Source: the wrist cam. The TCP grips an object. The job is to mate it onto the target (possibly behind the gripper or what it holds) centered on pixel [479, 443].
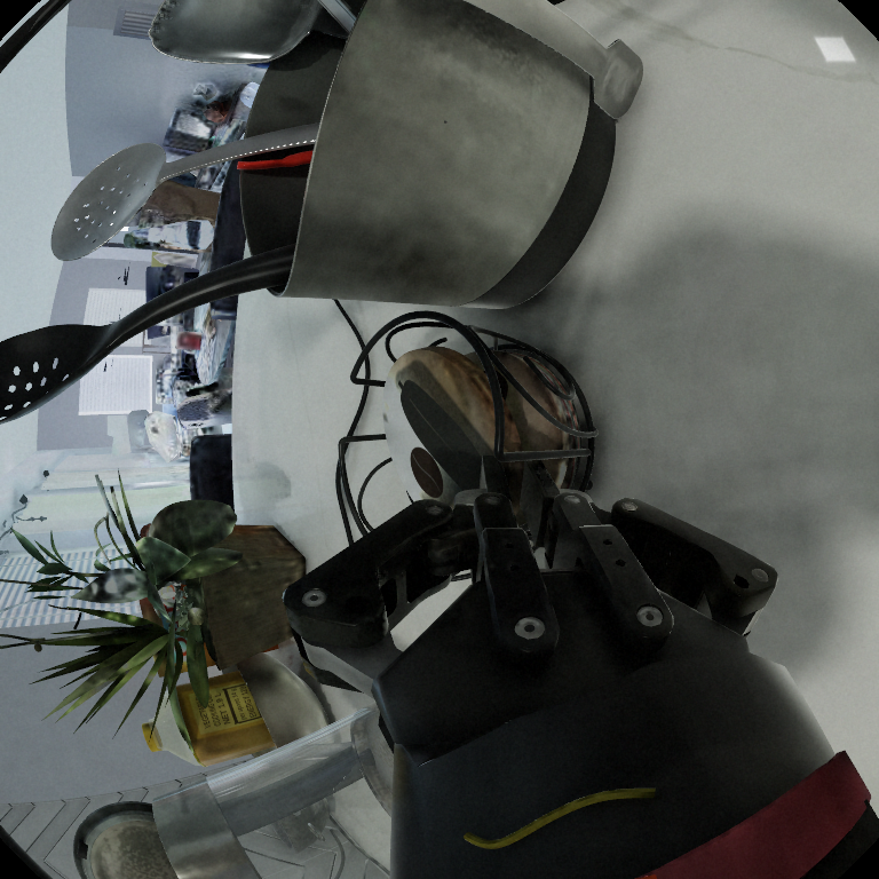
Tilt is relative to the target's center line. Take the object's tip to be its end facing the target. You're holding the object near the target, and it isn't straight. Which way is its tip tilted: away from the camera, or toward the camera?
toward

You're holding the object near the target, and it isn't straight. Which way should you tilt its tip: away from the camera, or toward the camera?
away

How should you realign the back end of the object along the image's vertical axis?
Tilt it up
